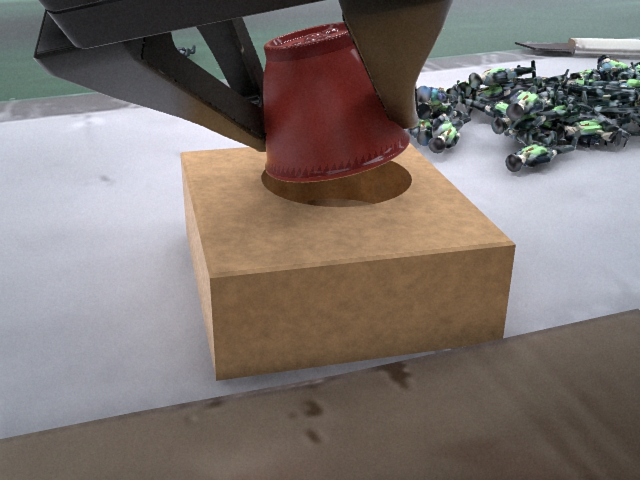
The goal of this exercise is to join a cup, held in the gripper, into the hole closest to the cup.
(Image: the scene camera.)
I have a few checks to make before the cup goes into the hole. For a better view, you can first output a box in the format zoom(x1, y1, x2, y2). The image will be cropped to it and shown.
zoom(210, 0, 480, 270)
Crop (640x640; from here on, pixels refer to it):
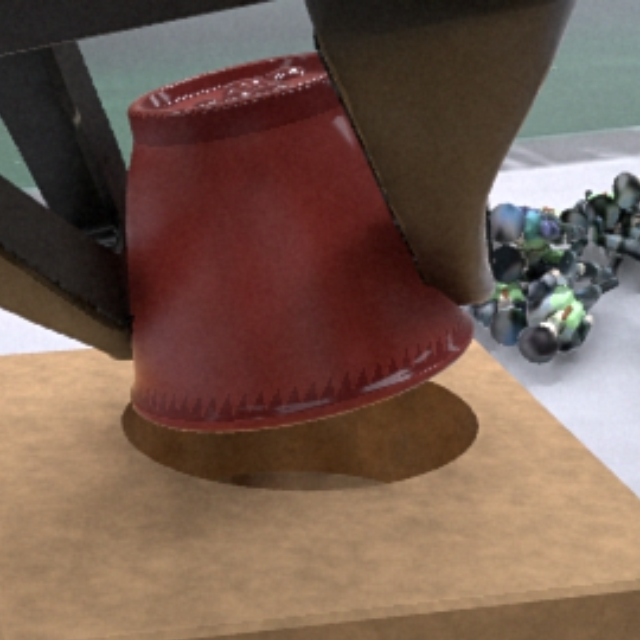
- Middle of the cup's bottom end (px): (302, 366)
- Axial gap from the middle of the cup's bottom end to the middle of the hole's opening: 6 mm
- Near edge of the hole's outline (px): (298, 491)
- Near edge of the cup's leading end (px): (299, 425)
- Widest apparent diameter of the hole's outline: 356 px
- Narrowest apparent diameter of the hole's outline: 133 px
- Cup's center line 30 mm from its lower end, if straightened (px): (307, 93)
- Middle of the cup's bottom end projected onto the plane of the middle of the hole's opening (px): (301, 419)
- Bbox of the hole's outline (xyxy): [121, 357, 477, 491]
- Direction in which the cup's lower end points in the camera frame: [0.21, 0.89, 0.39]
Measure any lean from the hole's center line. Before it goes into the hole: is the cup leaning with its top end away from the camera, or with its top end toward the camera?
away
